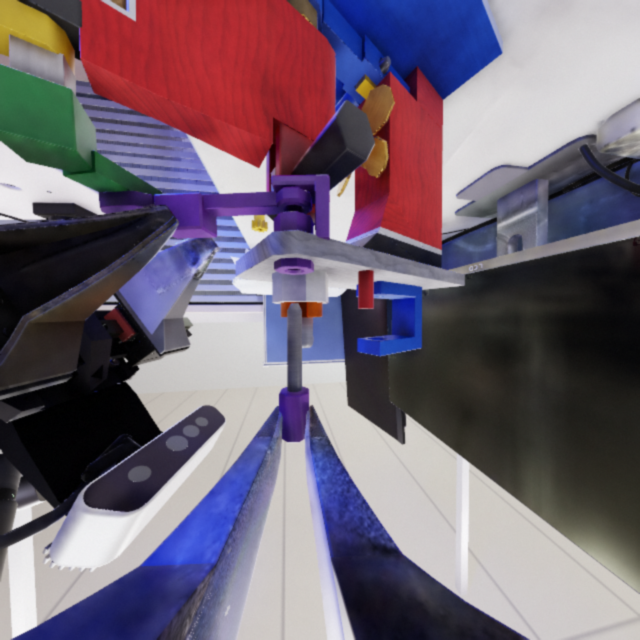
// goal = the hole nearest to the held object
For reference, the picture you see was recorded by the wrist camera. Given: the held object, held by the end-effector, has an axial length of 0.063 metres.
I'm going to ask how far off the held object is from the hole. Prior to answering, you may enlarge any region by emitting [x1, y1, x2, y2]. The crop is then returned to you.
[240, 230, 390, 380]
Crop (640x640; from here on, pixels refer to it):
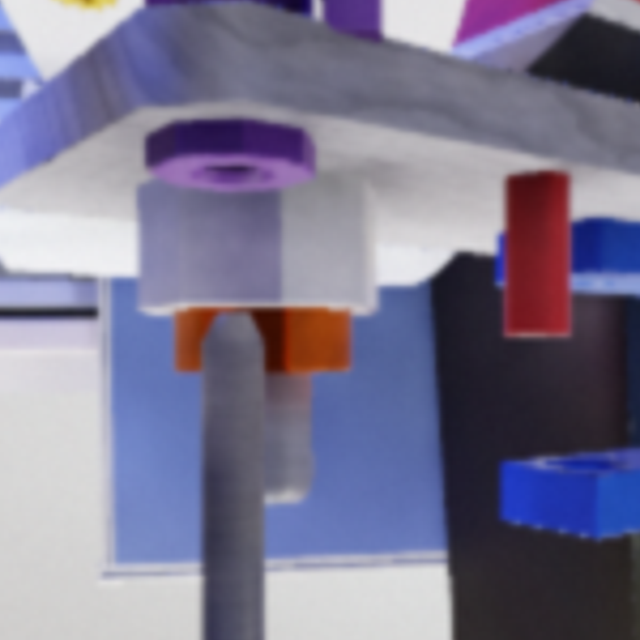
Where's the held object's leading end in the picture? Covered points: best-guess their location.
x=232, y=313
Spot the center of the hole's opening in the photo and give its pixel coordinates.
x=232, y=175
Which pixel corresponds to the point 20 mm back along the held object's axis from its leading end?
x=232, y=491
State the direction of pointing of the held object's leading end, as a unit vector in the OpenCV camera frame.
[0.00, -1.00, 0.00]
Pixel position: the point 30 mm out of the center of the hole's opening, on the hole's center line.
x=235, y=437
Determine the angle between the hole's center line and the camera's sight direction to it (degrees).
78°
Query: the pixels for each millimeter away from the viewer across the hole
1.8
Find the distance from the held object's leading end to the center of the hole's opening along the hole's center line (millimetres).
15.9 mm
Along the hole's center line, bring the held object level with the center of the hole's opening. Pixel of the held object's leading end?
x=231, y=171
